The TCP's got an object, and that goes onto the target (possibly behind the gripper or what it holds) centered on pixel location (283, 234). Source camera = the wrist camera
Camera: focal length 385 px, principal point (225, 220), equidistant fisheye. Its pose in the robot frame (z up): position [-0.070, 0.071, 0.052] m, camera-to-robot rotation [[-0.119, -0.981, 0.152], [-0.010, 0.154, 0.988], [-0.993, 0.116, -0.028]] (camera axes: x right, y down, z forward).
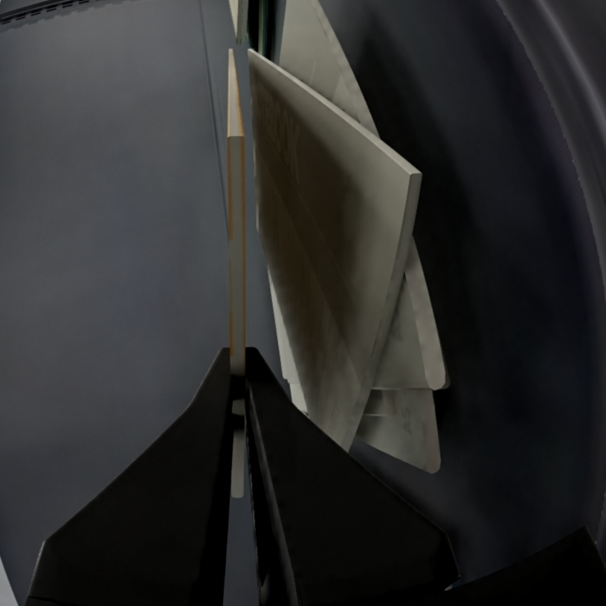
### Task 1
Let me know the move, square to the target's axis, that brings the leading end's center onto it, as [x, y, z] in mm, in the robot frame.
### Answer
[-8.5, 7.9, 0.0]

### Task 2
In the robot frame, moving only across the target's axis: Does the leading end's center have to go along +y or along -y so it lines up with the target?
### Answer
+y

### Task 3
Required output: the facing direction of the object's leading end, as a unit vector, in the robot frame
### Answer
[-0.10, -0.04, -0.99]

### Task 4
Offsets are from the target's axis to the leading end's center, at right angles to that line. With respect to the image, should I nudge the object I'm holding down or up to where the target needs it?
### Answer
down

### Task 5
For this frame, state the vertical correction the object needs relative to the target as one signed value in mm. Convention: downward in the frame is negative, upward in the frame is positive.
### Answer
-9.5 mm

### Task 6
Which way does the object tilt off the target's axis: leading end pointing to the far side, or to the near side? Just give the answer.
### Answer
near side

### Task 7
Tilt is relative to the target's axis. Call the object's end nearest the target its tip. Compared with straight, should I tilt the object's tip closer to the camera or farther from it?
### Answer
Farther from the camera.

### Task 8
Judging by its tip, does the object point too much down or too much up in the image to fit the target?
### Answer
down

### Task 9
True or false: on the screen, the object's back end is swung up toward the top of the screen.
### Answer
True

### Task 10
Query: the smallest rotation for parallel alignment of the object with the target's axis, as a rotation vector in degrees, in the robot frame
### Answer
[2, -6, 0]

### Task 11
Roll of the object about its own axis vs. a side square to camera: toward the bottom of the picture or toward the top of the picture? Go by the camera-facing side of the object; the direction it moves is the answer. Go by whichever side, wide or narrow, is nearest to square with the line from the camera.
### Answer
down

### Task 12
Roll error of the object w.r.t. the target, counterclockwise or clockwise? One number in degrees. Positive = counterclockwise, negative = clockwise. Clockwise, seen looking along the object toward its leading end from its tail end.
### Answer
2

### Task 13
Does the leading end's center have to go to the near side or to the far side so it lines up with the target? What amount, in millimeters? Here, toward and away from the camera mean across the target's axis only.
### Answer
Can't tell exactly from this view: somewhere between 2.0 mm to the far side and 14.0 mm to the far side. I'd look again from closer, or from another side.

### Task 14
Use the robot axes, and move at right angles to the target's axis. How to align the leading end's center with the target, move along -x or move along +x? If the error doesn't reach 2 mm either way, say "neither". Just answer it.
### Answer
-x

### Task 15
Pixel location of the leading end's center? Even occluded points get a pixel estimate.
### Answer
(238, 219)

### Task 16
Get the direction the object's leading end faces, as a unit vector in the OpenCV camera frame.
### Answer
[1.00, -0.02, -0.02]

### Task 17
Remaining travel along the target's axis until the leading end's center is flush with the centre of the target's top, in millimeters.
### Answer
21.1 mm

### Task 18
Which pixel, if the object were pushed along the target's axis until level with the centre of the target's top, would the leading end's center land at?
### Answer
(283, 213)

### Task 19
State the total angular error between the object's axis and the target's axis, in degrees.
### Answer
6
